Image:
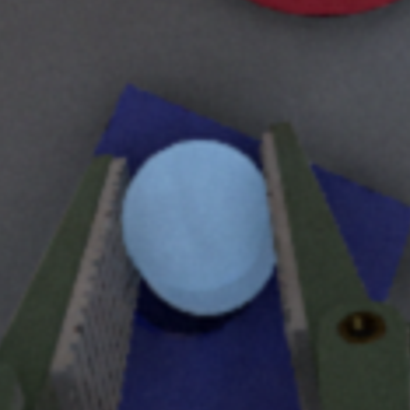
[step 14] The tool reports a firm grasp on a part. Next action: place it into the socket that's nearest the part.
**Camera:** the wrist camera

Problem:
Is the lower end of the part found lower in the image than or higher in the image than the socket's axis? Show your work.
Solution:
Leading end at [208, 237], socket at [183, 249]
Gap along the axis ≈ 6.7 mm
Pushed straight in, it lands at [211, 238]
Its miss has a component of 11.3 px toward the top of the picture
Scale that way ≈ 4.69 px/mm
Offset = 11.3 / 4.69 = 2.4 mm
Answer: Higher
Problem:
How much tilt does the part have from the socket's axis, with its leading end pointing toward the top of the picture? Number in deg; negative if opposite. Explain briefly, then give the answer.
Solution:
Leading end at [208, 237]
10 mm back along its center line: [201, 224]
If it were straight, that would be at [203, 236]
The difference has a component of 12.2 px toward the top of the picture
At about 5.09 px/mm, that's 12.2 / 5.09 = 2.4 mm
Its tail end leans asin(2.4 / 10) = 14° that way, so its leading end points toward the bottom of the picture
Answer: -14
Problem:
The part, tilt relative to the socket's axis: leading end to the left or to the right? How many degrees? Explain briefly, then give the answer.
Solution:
Leading end at [208, 237]
10 mm back along its center line: [201, 224]
If it were straight, that would be at [203, 236]
The difference has a component of 2.0 px to the left
At about 4.75 px/mm, that's 2.0 / 4.75 = 0.4 mm
Its tail end leans asin(0.4 / 10) = 2° that way, so its leading end points to the right
Answer: Right, 2°
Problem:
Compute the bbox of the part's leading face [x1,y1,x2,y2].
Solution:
[138, 167, 279, 315]
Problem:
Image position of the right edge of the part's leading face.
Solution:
[279, 236]
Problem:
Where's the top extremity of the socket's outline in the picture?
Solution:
[184, 165]
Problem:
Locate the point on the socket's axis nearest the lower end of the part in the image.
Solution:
[179, 249]
